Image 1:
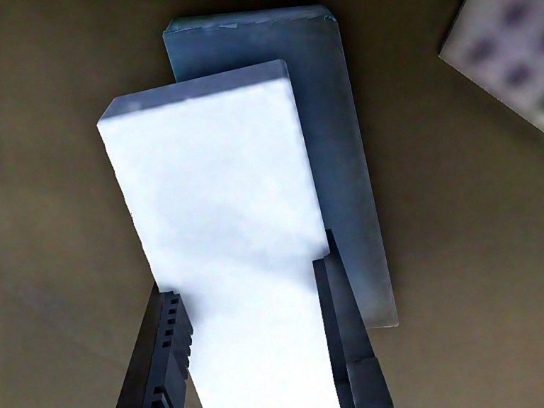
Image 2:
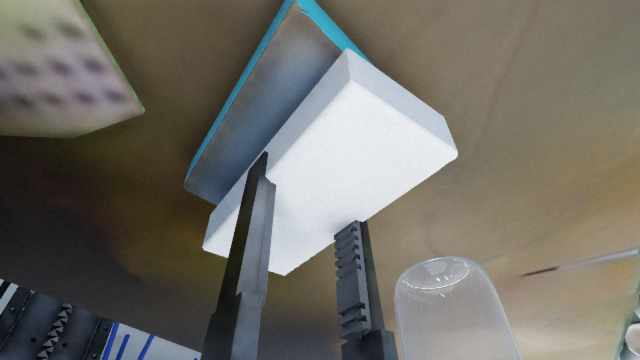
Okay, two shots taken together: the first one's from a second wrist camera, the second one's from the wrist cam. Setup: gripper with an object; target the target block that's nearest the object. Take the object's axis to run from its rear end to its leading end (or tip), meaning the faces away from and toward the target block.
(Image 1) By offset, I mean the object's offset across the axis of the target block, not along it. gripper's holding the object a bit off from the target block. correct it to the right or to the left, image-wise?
to the right
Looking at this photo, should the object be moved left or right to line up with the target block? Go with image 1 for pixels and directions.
It should be moved right.
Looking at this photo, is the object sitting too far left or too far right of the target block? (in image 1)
It's sitting too far left.
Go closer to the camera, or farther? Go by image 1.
Closer.
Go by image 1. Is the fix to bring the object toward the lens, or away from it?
Toward the lens, 9.6 mm.
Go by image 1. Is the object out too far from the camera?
Yes
